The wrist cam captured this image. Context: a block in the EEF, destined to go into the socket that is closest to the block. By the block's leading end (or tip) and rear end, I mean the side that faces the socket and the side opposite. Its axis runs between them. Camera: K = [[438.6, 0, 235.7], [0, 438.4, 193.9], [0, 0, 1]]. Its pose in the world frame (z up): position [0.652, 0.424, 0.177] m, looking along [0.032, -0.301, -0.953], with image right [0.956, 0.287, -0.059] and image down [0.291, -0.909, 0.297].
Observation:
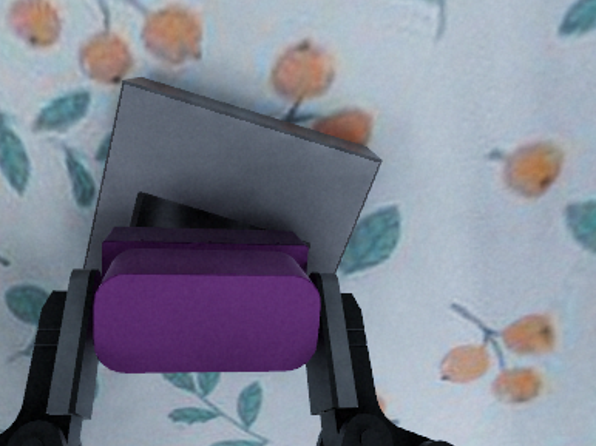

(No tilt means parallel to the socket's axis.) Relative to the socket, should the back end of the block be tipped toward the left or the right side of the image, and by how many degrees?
Toward the left side, 7 degrees

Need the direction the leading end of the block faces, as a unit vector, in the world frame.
[-0.12, -0.18, -0.98]

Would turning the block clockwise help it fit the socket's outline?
Yes.

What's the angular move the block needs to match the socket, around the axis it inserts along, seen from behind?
13 degrees clockwise

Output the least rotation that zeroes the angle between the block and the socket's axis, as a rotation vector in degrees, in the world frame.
[11, -7, 0]

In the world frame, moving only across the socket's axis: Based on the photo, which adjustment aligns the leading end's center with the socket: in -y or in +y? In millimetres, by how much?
+y, 1.4 mm

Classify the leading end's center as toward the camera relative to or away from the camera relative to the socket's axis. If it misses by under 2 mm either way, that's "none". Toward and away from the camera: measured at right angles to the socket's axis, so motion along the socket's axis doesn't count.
none

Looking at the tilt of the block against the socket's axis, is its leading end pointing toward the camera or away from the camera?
away

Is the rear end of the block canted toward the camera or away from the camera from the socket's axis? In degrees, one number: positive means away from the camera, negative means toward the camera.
-10

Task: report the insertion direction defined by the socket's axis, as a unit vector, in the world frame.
[0.00, 0.00, -1.00]
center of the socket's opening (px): (212, 258)
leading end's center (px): (203, 272)
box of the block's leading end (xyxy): [111, 225, 294, 315]
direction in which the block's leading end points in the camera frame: [-0.11, -0.16, 0.98]
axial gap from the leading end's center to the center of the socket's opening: 10.2 mm
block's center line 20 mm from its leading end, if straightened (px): (195, 302)
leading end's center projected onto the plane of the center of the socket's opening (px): (207, 259)
